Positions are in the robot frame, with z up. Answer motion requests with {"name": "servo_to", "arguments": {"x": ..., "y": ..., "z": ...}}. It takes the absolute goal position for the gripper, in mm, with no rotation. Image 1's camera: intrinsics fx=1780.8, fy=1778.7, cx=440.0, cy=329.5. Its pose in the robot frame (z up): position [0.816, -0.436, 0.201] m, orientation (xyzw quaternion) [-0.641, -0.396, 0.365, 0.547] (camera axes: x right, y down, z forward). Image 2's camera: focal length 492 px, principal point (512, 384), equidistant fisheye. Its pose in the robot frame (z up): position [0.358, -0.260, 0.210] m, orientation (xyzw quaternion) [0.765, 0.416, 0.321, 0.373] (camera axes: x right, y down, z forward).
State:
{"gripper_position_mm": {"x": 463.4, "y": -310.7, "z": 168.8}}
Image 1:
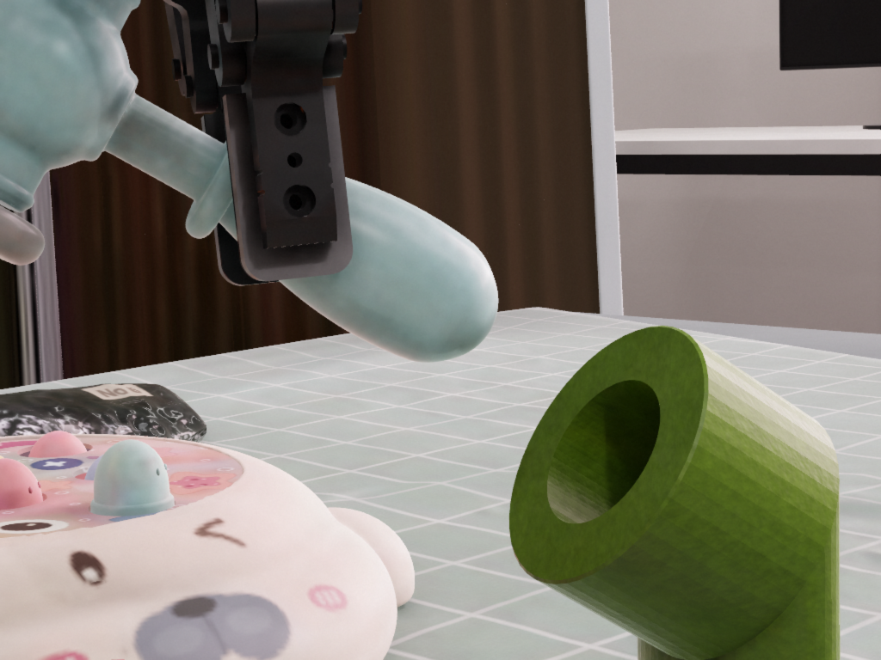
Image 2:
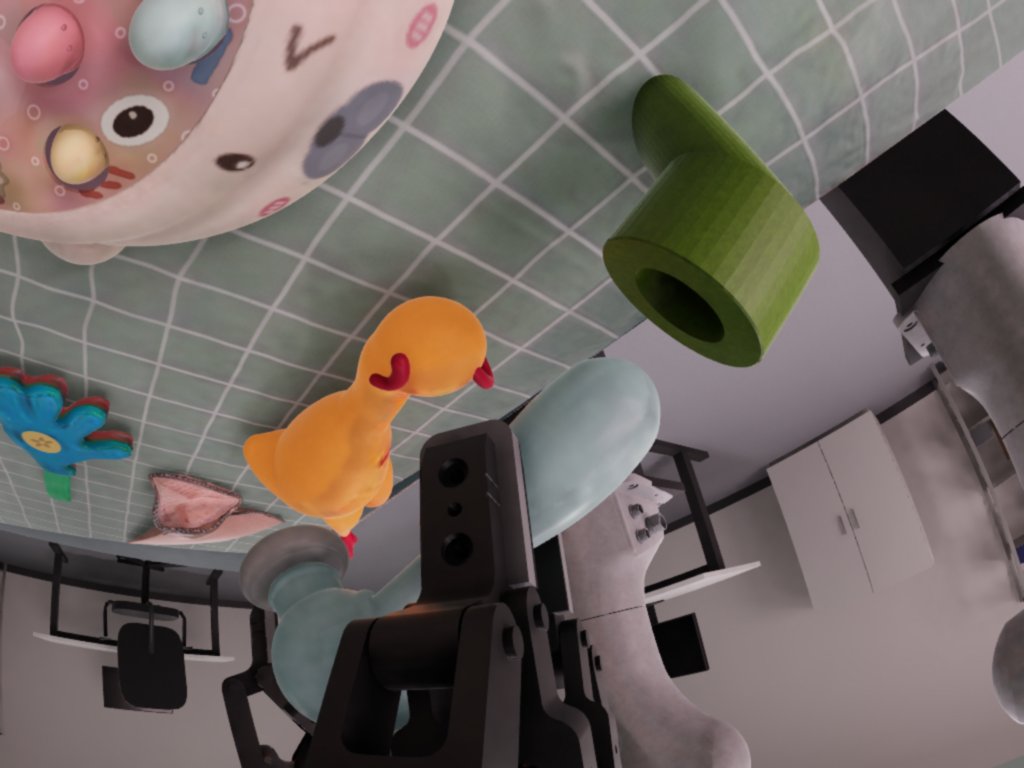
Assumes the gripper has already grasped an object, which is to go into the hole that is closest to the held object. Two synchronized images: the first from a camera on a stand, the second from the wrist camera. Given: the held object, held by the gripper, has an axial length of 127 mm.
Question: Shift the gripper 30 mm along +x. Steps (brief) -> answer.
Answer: Now at {"x": 463.4, "y": -310.7, "z": 168.8}
Move by {"x": 30.0, "y": 0.0, "z": 0.0}
x: 463.4 + 30.0 = 493.4
y: -310.7 + 0.0 = -310.7
z: 168.8 + 0.0 = 168.8
So: {"name": "servo_to", "arguments": {"x": 493.4, "y": -310.7, "z": 168.8}}
